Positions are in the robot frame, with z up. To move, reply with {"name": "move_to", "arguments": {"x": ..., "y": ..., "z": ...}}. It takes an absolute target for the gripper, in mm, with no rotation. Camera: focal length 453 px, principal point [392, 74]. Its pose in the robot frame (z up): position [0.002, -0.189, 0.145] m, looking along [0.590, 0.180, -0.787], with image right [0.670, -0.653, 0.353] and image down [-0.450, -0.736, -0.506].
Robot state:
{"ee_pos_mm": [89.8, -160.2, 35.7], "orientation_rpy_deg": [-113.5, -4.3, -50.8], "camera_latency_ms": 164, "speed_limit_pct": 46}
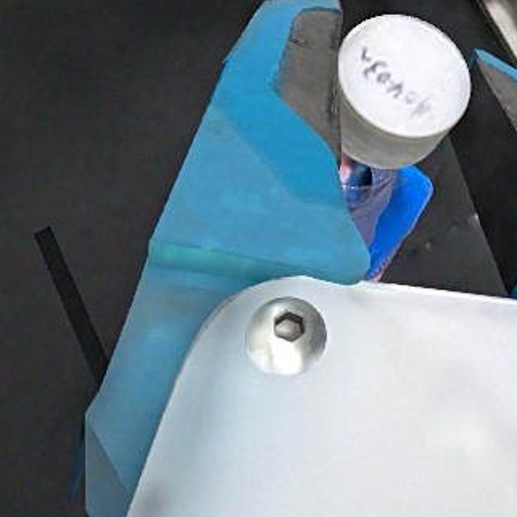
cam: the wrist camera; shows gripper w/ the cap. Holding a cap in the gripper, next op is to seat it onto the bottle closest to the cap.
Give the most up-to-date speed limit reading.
46%
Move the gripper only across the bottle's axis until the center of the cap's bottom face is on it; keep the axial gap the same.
{"name": "move_to", "arguments": {"x": 82.7, "y": -161.8, "z": 35.7}}
